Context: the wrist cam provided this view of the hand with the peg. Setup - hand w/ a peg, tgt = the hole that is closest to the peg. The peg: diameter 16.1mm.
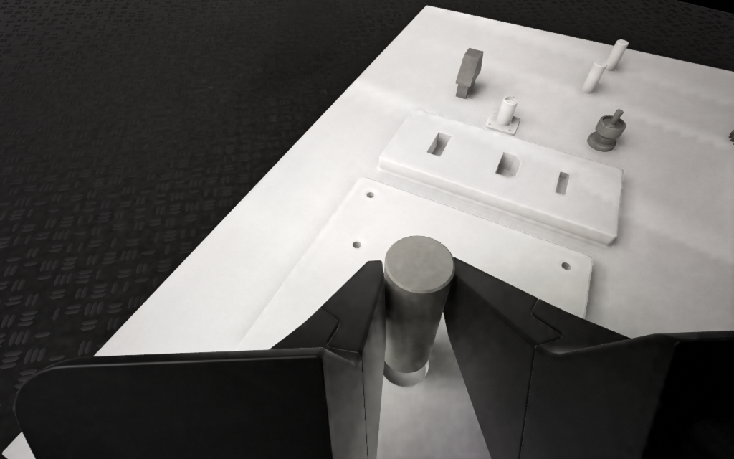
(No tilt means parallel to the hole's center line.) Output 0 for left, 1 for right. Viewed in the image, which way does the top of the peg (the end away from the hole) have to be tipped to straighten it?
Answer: 1
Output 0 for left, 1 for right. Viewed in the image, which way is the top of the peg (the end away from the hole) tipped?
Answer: 0
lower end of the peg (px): [405, 348]
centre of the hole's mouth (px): [403, 360]
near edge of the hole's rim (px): [397, 385]
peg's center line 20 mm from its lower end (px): [410, 320]
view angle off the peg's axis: 23°
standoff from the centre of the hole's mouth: 11 mm
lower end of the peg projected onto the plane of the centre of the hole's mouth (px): [402, 361]
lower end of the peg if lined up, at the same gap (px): [407, 348]
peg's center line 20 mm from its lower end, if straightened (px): [412, 321]
